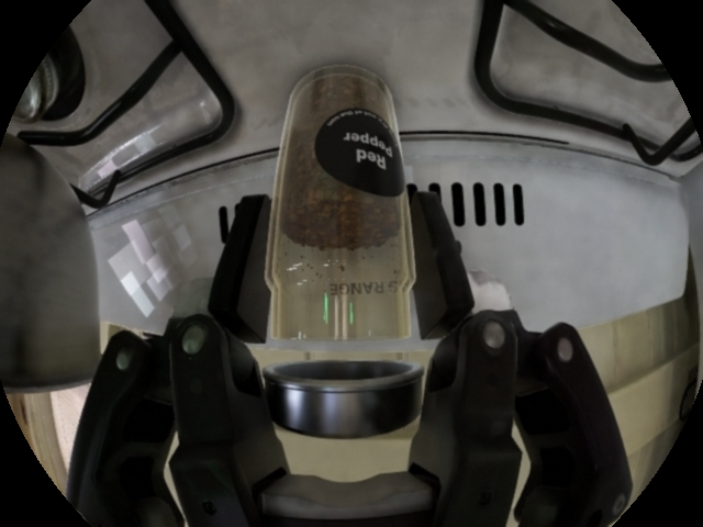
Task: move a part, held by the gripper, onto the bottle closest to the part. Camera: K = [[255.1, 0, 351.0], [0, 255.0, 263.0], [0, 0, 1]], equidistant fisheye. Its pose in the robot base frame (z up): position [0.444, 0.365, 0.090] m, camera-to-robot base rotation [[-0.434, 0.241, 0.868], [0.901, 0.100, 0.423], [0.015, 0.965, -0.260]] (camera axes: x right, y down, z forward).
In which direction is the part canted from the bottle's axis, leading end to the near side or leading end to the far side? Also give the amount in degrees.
1° to the far side
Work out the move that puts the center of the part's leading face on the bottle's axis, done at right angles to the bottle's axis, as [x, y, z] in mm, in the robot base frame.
[-1.6, -1.3, 0.0]
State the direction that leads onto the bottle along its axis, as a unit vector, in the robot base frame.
[0.00, 0.00, -1.00]
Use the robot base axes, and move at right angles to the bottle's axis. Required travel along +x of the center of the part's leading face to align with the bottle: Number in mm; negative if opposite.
-2
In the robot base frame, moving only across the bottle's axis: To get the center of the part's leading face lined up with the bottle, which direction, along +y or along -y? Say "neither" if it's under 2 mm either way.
neither
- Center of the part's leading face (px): [343, 367]
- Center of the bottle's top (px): [340, 338]
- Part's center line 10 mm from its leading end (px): [343, 399]
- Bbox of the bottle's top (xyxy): [271, 336, 411, 341]
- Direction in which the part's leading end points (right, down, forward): [-0.02, -0.96, 0.27]
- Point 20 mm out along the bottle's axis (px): [341, 406]
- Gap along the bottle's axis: 8 mm
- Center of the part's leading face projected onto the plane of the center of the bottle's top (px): [342, 338]
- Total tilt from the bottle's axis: 1°
